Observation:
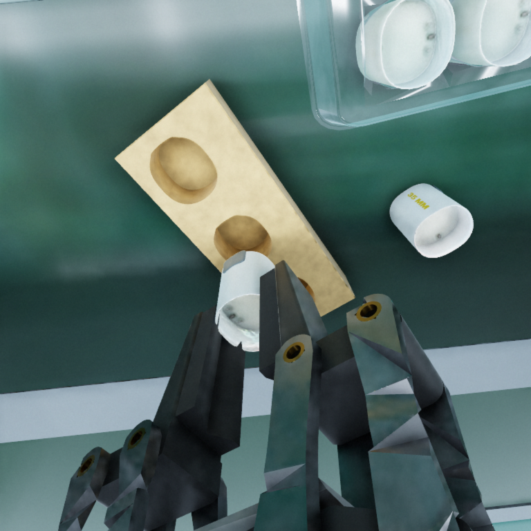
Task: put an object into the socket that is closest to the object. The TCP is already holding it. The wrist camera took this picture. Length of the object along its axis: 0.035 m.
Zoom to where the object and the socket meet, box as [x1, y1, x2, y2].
[160, 190, 320, 350]
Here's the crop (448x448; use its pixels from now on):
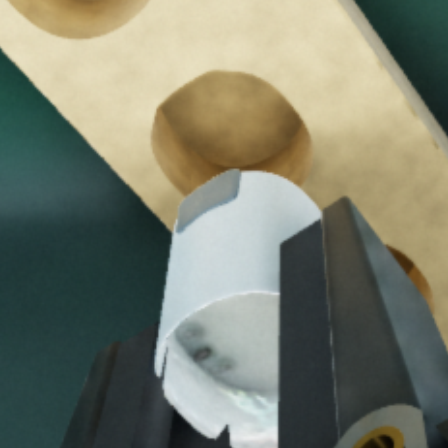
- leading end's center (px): (255, 240)
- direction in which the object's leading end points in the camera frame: [-0.05, -0.52, 0.86]
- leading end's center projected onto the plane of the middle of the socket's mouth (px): (252, 178)
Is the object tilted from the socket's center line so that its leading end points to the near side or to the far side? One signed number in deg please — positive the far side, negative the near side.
1
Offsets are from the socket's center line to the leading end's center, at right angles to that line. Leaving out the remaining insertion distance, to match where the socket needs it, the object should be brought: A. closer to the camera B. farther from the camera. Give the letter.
A
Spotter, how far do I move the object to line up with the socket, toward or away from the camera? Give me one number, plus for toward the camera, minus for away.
+7 mm
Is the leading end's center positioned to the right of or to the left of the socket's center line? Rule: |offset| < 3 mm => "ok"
right
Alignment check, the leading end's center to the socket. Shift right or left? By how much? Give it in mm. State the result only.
left, 4 mm
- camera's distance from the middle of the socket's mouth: 18.4 cm
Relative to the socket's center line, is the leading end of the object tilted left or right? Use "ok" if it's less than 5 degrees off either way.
ok
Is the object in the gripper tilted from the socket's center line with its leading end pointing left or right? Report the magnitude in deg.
right, 1 degree
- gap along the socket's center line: 22 mm
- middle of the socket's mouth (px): (232, 146)
